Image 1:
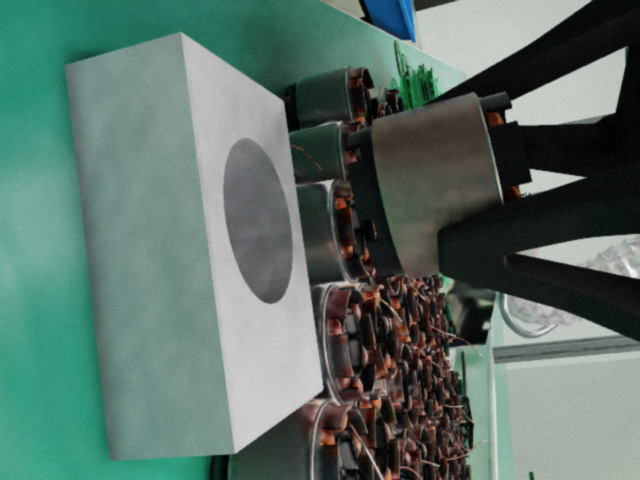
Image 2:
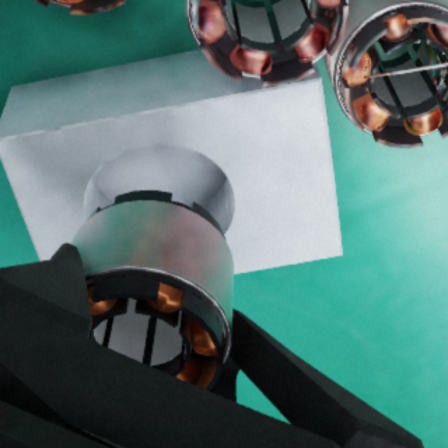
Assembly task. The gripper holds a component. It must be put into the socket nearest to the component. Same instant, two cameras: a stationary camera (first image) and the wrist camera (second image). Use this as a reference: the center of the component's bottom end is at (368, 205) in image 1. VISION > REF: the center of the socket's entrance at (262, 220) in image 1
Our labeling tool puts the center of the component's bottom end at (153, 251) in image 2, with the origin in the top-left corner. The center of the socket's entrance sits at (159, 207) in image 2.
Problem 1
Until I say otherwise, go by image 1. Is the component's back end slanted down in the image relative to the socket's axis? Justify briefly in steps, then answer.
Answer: Leading end at (368, 205)
30 mm back along its center line: (478, 179)
If it were straight, that would be at (479, 186)
The difference has a component of 6.7 px up in the image
At about 3.82 px/mm, that's 6.7 / 3.82 = 1.8 mm
Its back end leans asin(1.8 / 30) = 3° that way, so its leading end points down in the image
Final answer: No
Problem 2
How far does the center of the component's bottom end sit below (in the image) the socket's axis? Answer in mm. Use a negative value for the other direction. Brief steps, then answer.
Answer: Leading end at (368, 205), socket at (262, 220)
Gap along the axis ≈ 29.0 mm
Pushed straight in, it lands at (271, 222)
Its miss has a component of 3.4 px down in the image
Scale that way ≈ 3.53 px/mm
Offset = 3.4 / 3.53 = 1.0 mm
Final answer: +1.0
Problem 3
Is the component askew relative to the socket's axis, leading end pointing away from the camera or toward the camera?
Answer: Toward
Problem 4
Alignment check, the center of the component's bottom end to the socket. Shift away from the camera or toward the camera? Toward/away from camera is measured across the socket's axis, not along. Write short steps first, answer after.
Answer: Image 1: leading end at (368, 205), socket at (262, 220)
Image 2: leading end at (153, 251), socket at (159, 207)
Let g be the gap along the axis, d the offset away from image 1's camera, and s the offset downward in image 1
s ≈ 1.0 mm
In image 1 it looks 29.3 mm out along the axis: 0.93 g + 0.37 d = 29.3
In image 2 it looks 12.3 mm out along the axis: 0.6 g - 0.75 d - 0.28 s = 12.3
Solving: g = 29.0 mm, d = 6.4 mm
Final answer: Toward
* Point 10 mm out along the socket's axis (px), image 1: (295, 215)
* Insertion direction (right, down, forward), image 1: [-0.94, 0.15, 0.29]
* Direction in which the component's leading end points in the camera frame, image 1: [-0.95, 0.21, 0.24]
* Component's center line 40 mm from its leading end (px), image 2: (136, 355)
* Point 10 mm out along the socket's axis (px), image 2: (158, 227)
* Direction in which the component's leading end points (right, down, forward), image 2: [0.15, -0.46, 0.88]
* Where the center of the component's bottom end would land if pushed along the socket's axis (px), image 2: (155, 190)
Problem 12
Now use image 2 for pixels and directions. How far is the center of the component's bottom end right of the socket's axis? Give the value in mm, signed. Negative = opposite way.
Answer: -1.3
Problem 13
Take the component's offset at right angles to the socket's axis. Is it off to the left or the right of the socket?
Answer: left
